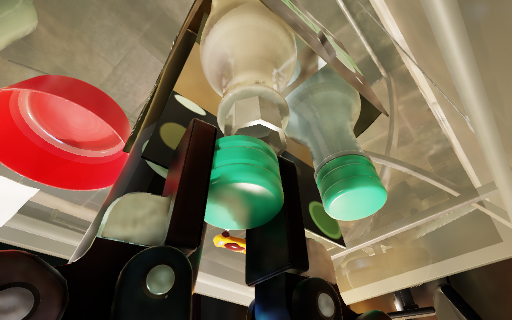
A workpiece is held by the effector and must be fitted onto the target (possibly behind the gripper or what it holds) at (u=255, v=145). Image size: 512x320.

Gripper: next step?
Move the workpiece 5.9 mm right and 4.8 mm toward the camera. Then push it straight on.
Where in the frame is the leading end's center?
(238, 165)
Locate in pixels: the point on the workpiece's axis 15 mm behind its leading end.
(239, 203)
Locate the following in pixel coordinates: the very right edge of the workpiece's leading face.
(277, 163)
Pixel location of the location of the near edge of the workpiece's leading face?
(235, 134)
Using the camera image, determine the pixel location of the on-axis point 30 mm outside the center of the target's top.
(262, 229)
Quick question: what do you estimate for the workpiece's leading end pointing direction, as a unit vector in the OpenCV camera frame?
[-0.06, -0.70, 0.72]
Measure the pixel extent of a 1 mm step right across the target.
3.1
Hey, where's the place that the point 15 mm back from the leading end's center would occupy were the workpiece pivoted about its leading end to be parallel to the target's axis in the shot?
(238, 203)
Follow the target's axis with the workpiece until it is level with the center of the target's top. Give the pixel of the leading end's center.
(238, 157)
